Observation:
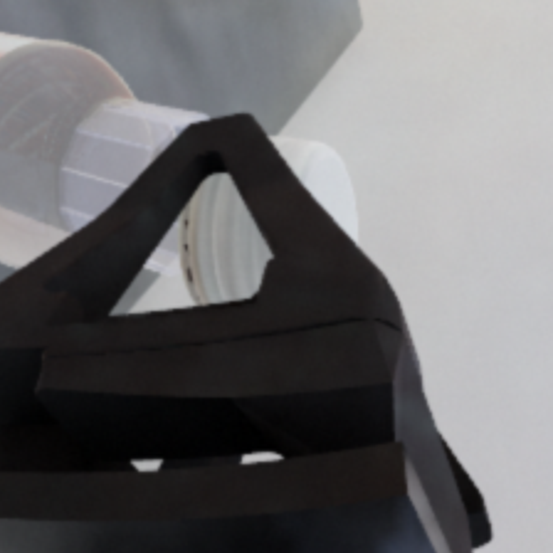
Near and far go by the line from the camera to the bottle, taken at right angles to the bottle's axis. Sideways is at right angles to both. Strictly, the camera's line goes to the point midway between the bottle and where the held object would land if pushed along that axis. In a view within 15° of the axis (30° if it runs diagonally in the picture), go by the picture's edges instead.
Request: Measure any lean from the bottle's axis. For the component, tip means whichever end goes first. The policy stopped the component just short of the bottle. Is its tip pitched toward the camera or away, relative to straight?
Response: Its tip is pitched toward the camera.
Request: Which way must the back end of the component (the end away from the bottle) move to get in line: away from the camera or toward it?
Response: Toward it
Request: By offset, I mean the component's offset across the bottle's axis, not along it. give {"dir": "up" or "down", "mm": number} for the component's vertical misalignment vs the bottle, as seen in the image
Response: {"dir": "down", "mm": 6.3}
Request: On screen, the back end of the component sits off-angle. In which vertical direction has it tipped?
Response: Up
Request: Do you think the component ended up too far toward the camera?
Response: No
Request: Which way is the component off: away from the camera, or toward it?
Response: away
